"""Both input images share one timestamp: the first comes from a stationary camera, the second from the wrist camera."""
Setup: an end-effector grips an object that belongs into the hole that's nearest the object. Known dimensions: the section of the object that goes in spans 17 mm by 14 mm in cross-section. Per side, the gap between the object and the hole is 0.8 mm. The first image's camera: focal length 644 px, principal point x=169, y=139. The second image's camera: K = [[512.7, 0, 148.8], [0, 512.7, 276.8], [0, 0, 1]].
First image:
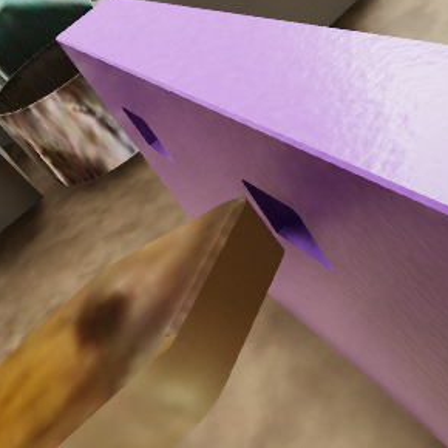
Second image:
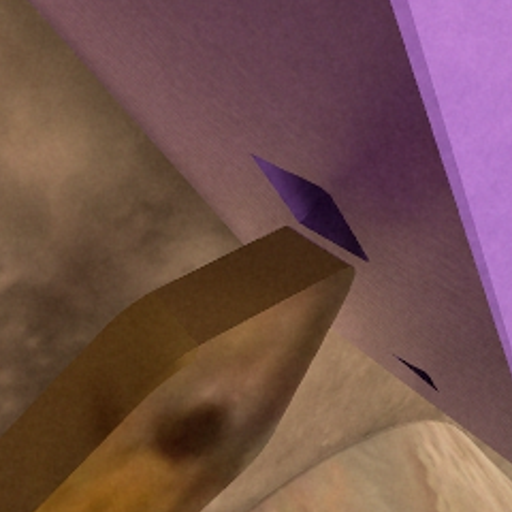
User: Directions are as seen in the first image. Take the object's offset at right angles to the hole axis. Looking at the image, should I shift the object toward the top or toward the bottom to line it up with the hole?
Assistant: Shift it toward the bottom of the image.
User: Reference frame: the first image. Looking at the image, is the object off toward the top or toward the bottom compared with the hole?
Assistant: It's off toward the top of the image.
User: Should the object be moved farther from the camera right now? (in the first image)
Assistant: Yes
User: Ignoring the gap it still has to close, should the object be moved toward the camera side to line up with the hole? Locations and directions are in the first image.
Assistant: No
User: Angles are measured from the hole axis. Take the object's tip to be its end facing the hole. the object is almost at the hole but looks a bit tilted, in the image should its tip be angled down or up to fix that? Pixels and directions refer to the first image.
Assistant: its tip should be angled down.
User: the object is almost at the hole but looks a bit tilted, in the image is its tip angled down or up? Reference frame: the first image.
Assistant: its tip is angled up.
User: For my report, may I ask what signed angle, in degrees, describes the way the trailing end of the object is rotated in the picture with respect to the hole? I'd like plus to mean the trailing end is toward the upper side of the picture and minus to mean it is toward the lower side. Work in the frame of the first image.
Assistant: -2°
